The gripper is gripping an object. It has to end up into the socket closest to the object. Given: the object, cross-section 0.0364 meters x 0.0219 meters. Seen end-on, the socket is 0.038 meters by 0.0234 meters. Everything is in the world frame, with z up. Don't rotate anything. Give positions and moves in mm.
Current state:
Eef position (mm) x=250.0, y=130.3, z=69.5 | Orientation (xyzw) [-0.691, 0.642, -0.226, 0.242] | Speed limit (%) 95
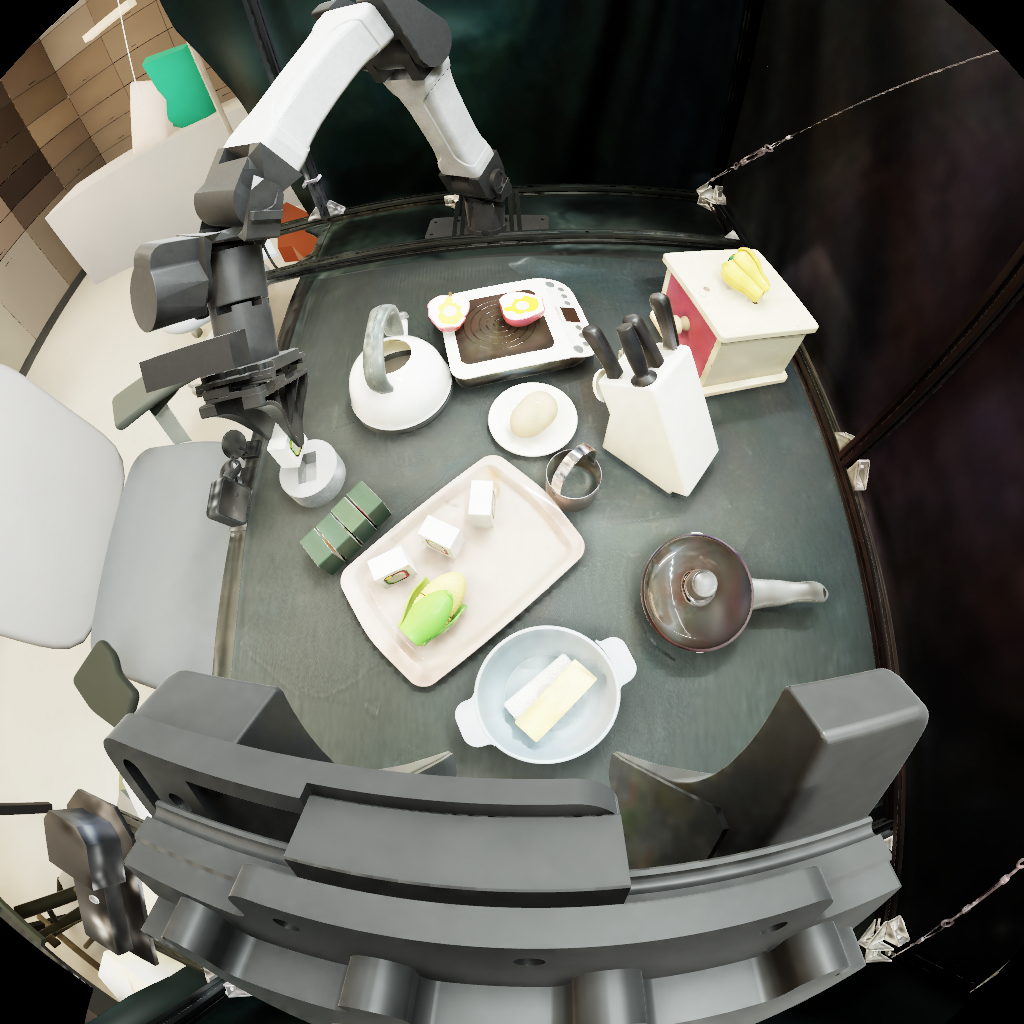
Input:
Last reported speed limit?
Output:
95%
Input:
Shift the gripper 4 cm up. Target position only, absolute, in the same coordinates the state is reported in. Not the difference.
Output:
x=250.0, y=130.3, z=109.5
